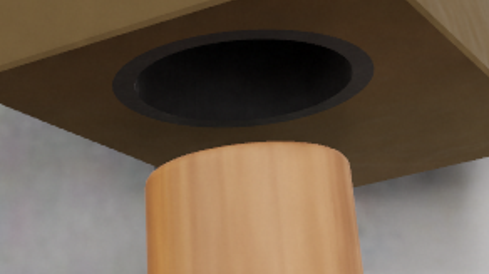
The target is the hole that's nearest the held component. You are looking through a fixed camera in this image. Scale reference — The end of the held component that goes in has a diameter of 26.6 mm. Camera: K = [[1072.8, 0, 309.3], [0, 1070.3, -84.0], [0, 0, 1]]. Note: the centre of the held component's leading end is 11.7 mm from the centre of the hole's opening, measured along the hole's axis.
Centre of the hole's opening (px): (244, 83)
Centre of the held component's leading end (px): (247, 169)
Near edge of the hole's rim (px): (242, 39)
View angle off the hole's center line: 69°
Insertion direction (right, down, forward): [-0.09, -0.86, 0.50]
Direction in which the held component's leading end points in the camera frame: [-0.11, -0.88, 0.46]
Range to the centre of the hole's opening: 14.6 cm
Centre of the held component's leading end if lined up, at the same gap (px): (250, 168)
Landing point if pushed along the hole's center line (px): (242, 84)
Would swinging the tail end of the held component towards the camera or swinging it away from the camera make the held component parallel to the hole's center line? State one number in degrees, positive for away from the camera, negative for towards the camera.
-2
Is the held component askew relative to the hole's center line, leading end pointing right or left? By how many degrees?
Left, 1°
